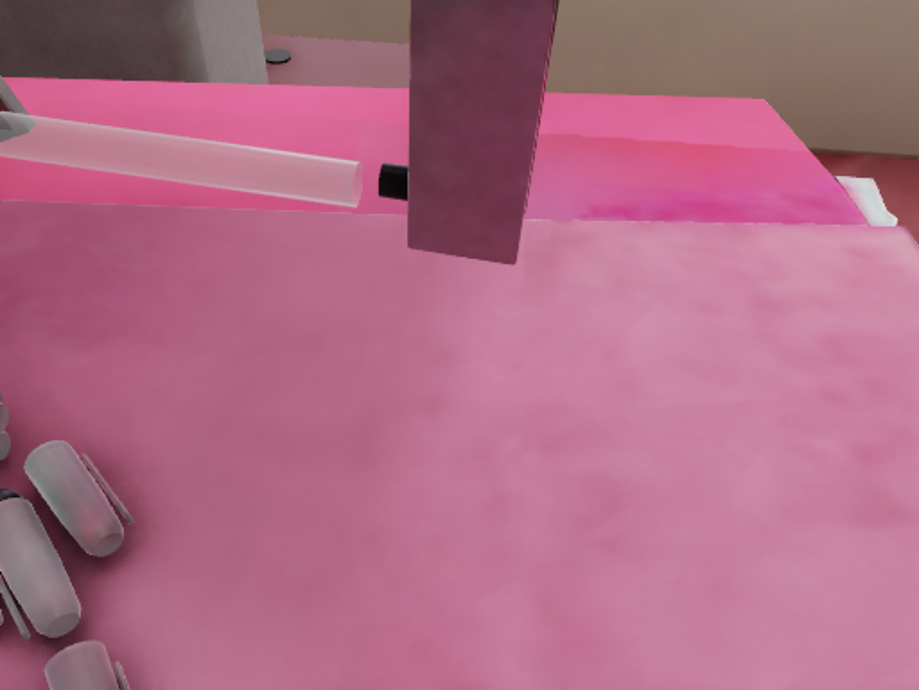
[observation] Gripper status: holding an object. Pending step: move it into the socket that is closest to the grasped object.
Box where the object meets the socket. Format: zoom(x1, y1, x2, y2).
zoom(280, 100, 460, 280)
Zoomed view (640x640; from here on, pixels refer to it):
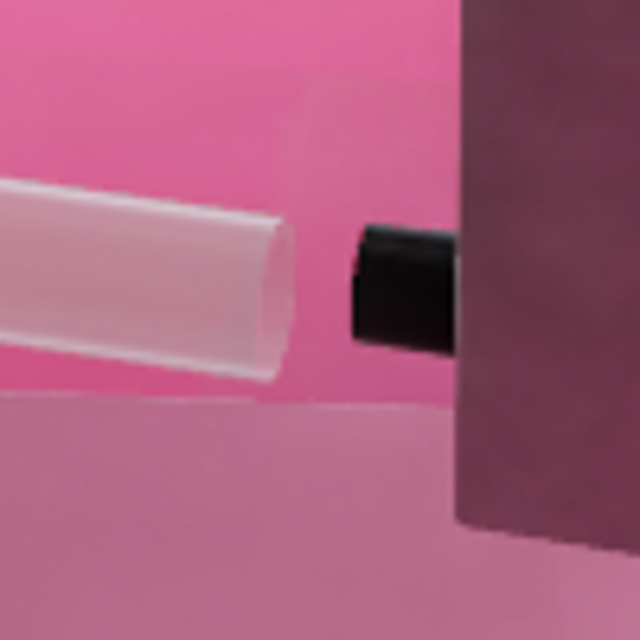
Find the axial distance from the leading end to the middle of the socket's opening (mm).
5.0 mm
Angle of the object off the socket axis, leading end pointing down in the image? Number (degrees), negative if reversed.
+1
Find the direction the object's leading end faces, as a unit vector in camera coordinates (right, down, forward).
[-0.99, -0.14, 0.07]
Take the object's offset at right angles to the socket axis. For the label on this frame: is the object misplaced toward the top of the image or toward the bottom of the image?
Top
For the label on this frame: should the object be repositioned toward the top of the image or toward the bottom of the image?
Bottom
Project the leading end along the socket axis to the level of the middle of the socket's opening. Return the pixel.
(278,271)
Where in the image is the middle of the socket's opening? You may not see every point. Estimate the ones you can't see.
(276,300)
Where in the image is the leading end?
(363,283)
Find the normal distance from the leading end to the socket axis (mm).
1.7 mm
